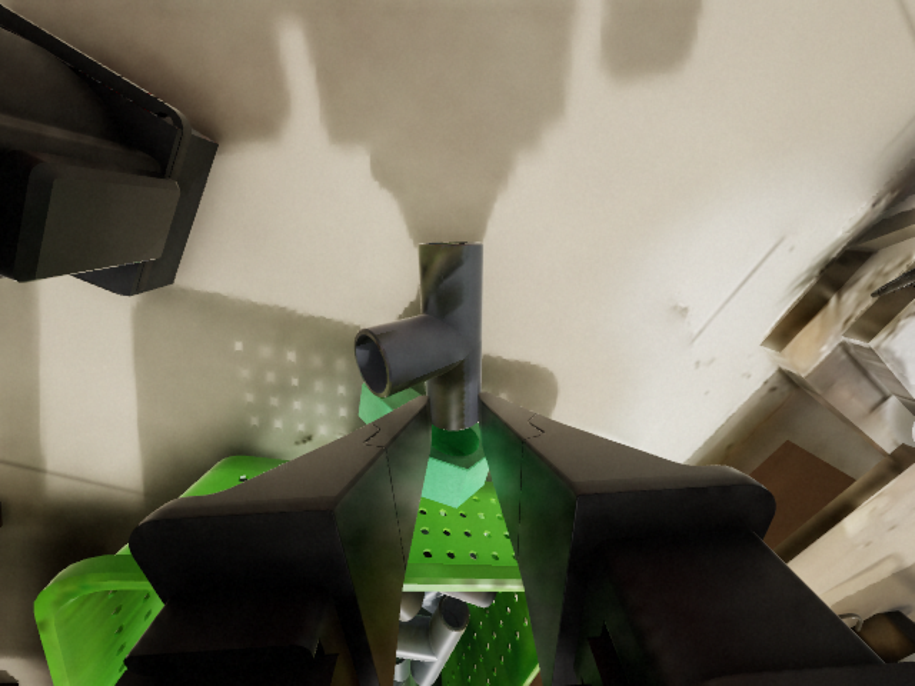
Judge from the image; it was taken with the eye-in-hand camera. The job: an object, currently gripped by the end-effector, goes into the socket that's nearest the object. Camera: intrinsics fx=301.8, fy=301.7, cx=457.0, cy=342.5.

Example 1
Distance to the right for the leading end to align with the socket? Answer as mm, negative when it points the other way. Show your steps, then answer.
Leading end at (454, 414), socket at (452, 436)
Gap along the axis ≈ 10.8 mm
Pushed straight in, it lands at (448, 436)
Its miss has a component of 4.3 px to the left
Scale that way ≈ 2.43 px/mm
Offset = 4.3 / 2.43 = 1.8 mm
=> 1.8
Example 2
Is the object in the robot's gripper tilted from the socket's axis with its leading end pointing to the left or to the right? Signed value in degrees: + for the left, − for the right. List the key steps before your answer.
Leading end at (454, 414)
50 mm back along its center line: (451, 289)
If it were straight, that would be at (485, 293)
The difference has a component of 34.2 px to the left
At about 2.93 px/mm, that's 34.2 / 2.93 = 11.7 mm
Its rear end leans asin(11.7 / 50) = 14° that way, so its leading end points to the right
=> -14
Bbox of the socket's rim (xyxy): [426, 419, 479, 456]
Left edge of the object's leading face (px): (428, 413)
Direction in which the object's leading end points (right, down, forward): [0.02, 0.94, 0.35]
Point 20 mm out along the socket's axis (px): (463, 395)
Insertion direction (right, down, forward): [-0.22, 0.91, 0.35]
